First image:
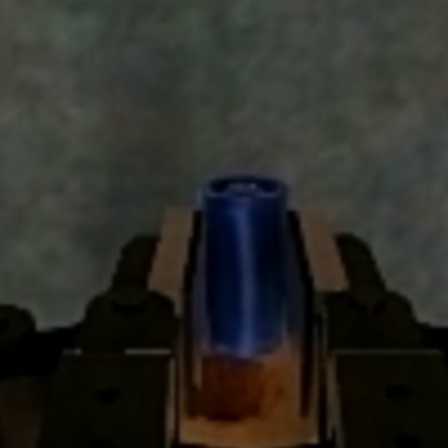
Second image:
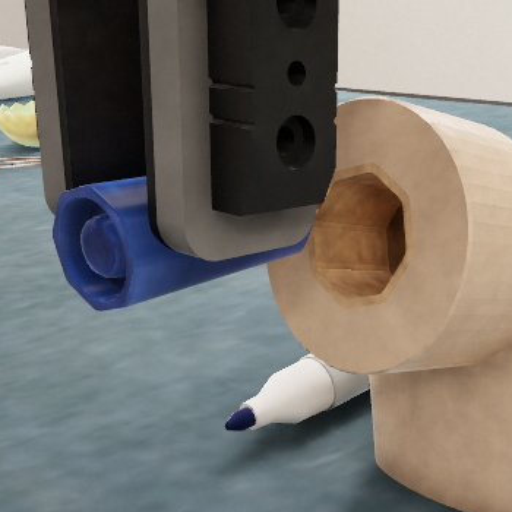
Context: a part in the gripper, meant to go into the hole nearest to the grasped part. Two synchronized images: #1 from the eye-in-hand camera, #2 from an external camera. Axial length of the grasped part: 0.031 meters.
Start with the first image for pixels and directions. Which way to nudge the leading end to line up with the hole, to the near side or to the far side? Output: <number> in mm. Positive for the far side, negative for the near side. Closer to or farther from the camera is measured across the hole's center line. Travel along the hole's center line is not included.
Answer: 3

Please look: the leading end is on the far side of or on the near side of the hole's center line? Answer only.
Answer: Near side

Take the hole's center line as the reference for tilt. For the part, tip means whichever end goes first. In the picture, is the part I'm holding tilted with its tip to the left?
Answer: No

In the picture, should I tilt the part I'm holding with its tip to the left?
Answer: Yes

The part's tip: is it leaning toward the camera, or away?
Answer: toward

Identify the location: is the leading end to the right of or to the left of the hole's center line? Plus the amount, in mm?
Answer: Right, 3 mm
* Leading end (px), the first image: (245, 340)
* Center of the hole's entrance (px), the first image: (224, 386)
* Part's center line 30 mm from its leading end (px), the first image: (244, 191)
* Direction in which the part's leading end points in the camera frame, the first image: [0.00, 0.98, 0.19]
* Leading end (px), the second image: (276, 208)
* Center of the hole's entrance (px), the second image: (357, 236)
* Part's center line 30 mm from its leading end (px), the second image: (99, 248)
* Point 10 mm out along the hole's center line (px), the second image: (313, 232)
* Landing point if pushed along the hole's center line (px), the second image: (346, 216)
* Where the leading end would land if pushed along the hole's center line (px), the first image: (240, 396)

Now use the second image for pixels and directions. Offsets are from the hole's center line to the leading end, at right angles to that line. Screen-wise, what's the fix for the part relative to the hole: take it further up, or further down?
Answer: Take it further down on the screen.
